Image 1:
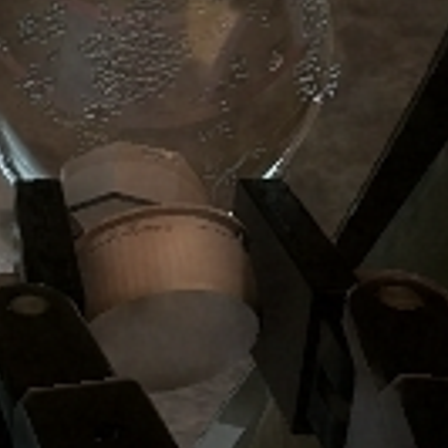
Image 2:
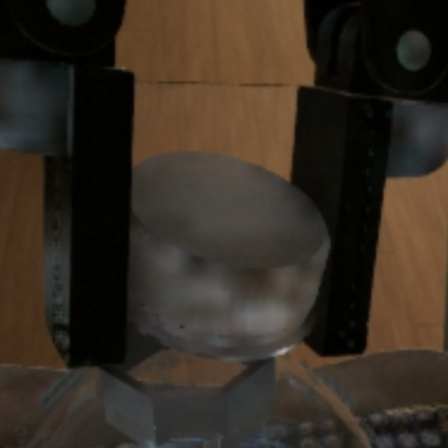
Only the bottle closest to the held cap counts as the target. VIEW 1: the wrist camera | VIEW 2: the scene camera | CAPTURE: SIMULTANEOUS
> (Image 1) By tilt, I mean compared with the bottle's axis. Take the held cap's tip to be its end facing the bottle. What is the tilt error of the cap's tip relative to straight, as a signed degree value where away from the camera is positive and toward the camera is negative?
-4°
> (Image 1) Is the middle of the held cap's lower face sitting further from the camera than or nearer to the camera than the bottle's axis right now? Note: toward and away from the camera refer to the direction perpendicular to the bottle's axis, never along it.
nearer
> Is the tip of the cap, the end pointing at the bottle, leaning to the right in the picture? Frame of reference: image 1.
No
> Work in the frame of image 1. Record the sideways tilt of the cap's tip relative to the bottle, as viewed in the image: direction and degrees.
Left, 14°
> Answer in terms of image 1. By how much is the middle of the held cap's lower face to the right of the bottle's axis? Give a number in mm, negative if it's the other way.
4.4
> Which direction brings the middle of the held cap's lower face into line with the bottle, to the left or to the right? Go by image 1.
left
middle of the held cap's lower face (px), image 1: [150, 266]
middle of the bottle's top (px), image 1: [122, 248]
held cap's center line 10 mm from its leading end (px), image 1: [163, 322]
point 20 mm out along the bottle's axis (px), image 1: [112, 352]
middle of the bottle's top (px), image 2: [187, 338]
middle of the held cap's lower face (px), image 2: [212, 289]
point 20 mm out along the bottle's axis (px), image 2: [180, 222]
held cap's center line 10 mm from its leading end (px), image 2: [229, 233]
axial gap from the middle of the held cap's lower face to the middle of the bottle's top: 5.8 mm
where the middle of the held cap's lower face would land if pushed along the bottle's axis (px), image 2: [213, 320]
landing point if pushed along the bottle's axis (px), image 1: [152, 238]
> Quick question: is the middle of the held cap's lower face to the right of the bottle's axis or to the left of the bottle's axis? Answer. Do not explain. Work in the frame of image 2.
right
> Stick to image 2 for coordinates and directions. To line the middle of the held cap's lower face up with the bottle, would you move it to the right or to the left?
left
